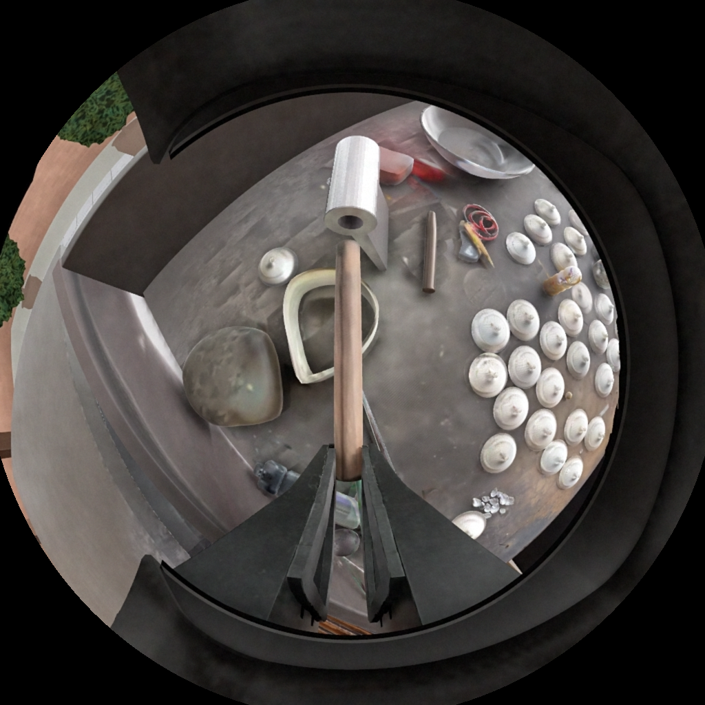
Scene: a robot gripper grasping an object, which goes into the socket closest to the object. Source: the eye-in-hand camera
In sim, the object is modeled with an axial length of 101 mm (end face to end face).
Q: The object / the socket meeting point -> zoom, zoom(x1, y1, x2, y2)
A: zoom(290, 190, 440, 340)
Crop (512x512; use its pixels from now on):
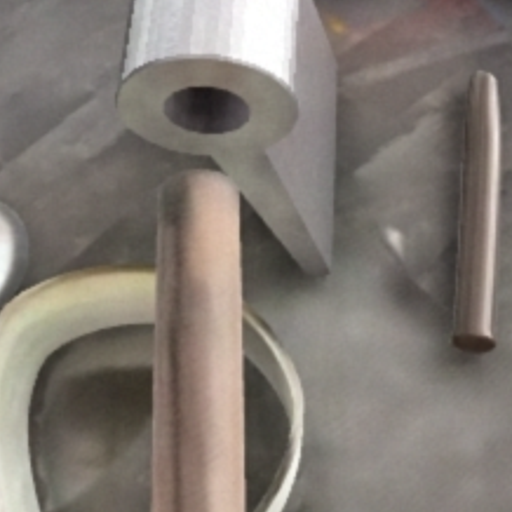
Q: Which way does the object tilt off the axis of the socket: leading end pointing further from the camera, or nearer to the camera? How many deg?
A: 8 degrees further
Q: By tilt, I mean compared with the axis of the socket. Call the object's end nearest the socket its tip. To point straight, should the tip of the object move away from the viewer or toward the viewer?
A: toward
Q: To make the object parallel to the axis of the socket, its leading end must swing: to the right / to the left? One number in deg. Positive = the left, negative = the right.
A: -4
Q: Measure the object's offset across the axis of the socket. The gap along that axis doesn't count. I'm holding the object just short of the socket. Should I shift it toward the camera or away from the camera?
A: I should shift it toward the camera.
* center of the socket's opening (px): (206,111)
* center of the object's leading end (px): (198,192)
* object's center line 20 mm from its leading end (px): (197,318)
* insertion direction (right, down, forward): [0.07, -0.99, 0.08]
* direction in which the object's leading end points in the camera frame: [-0.01, -0.98, 0.21]
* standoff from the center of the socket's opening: 10.0 mm
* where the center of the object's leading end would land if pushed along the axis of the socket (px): (203,132)
